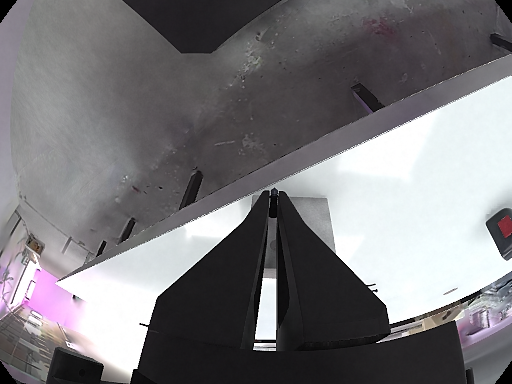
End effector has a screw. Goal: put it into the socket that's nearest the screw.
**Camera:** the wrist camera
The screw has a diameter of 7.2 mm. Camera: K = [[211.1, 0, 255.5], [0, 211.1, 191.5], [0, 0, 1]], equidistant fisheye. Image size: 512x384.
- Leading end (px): [272, 212]
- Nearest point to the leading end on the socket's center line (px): [279, 217]
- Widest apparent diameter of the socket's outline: 13 px
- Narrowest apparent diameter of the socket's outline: 11 px
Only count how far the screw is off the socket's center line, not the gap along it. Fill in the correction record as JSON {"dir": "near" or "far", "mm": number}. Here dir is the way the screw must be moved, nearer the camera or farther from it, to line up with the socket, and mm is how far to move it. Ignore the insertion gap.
{"dir": "near", "mm": 3}
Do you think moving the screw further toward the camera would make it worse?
No
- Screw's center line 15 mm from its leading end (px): [274, 193]
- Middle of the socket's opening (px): [276, 245]
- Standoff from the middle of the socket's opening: 29 mm
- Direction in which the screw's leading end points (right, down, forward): [0.02, 0.68, 0.74]
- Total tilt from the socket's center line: 1°
